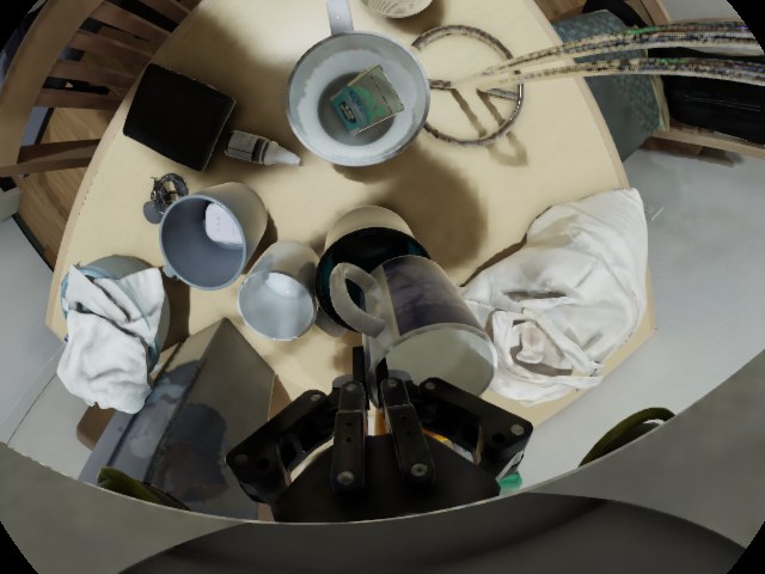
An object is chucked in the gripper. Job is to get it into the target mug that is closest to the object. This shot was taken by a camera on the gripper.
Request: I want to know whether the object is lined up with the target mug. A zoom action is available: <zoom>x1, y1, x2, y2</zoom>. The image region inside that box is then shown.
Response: <zoom>280, 130, 570, 420</zoom>
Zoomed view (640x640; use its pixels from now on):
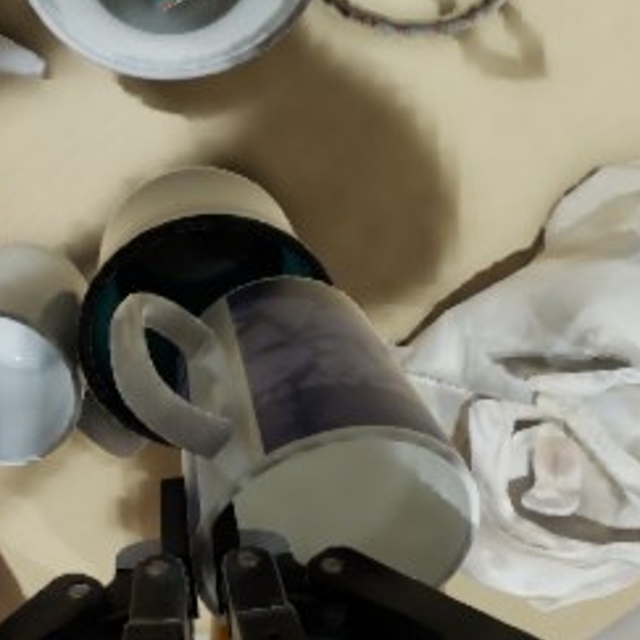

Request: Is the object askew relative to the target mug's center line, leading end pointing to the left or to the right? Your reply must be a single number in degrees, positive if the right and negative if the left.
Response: -1

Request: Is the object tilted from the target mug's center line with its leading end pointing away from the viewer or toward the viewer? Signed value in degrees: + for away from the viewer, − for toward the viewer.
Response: 0

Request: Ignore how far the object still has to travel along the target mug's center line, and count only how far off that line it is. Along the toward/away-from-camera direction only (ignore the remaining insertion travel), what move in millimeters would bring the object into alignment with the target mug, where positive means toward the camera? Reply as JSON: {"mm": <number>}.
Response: {"mm": 7}

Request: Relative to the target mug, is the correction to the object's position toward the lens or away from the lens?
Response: Toward the lens

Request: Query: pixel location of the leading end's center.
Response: (278, 371)

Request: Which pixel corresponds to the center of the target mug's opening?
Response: (212, 346)

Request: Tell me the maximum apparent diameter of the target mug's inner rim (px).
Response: 245

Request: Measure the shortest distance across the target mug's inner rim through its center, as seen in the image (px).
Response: 214

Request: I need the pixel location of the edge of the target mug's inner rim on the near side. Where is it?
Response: (182, 231)

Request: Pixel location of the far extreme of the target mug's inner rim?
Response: (237, 442)

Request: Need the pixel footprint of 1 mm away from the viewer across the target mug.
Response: 2.3

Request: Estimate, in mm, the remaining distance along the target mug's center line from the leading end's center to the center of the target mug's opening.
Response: 17 mm

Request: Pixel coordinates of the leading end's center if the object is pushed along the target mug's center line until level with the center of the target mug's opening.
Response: (271, 349)
